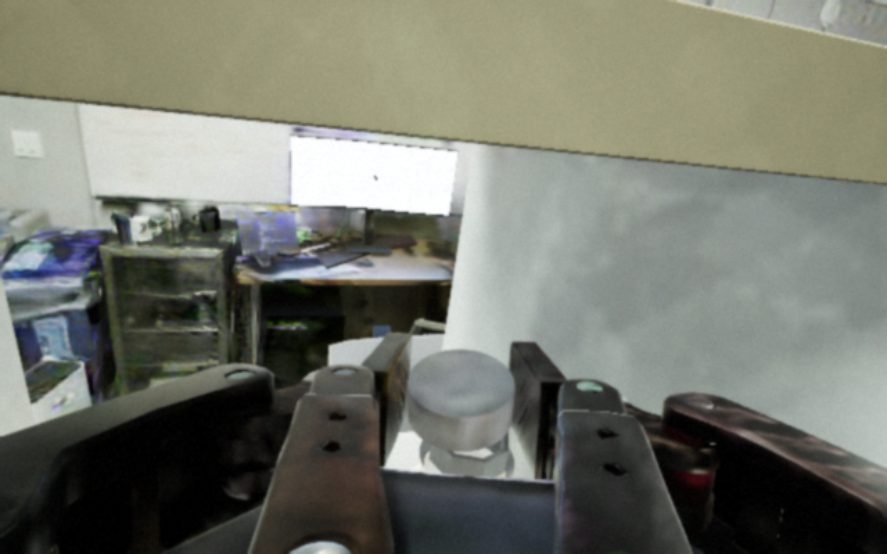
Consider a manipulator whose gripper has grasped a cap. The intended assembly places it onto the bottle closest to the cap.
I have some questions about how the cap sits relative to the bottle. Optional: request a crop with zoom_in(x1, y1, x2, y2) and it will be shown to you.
zoom_in(350, 330, 530, 510)
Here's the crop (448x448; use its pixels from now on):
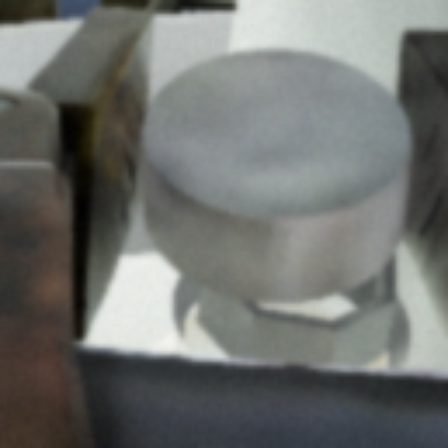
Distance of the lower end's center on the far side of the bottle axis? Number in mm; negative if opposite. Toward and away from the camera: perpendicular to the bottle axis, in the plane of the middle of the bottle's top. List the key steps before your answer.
Lower end at (274, 207), bottle at (301, 257)
Gap along the axis ≈ 7.9 mm
Pushed straight on, it lands at (264, 265)
Its miss has a component of 16.4 px closer to the camera
Scale that way ≈ 5.96 px/mm
Offset = 16.4 / 5.96 = 2.8 mm
=> -2.8
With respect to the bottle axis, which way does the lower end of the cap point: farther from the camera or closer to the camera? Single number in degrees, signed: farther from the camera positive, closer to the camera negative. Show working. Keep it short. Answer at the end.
Lower end at (274, 207)
10 mm back along its center line: (276, 132)
If it were straight, that would be at (287, 128)
The difference has a component of 5.2 px closer to the camera
At about 5.4 px/mm, that's 5.2 / 5.4 = 1.0 mm
Its top leans asin(1.0 / 10) = 6° that way, so its lower end points farther from the camera
=> 6
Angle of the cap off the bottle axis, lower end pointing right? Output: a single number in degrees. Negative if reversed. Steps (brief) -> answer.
Lower end at (274, 207)
10 mm back along its center line: (276, 132)
If it were straight, that would be at (287, 128)
The difference has a component of 10.2 px left
At about 9.74 px/mm, that's 10.2 / 9.74 = 1.0 mm
Its top leans asin(1.0 / 10) = 6° that way, so its lower end points right
=> 6
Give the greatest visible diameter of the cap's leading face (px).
262
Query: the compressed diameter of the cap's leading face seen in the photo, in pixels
180
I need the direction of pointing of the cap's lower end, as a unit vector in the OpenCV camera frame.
[-0.01, 0.90, 0.44]
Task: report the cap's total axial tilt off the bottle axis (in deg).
8
